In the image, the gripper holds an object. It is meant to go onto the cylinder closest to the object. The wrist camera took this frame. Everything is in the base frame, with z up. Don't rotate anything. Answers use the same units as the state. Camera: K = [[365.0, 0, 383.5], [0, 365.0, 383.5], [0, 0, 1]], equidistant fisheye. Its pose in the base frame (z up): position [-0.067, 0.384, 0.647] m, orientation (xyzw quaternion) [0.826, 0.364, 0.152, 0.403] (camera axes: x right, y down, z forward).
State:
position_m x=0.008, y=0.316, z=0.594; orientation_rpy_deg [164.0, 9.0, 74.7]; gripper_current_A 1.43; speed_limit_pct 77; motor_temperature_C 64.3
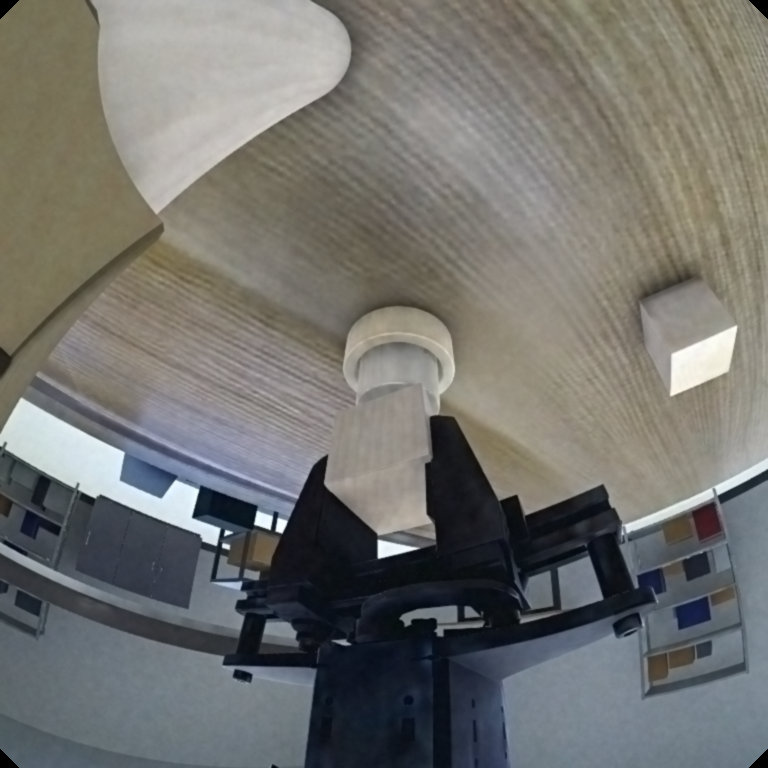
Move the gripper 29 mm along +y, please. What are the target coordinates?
x=0.008, y=0.345, z=0.594

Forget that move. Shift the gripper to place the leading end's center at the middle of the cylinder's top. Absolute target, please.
x=0.009, y=0.316, z=0.586
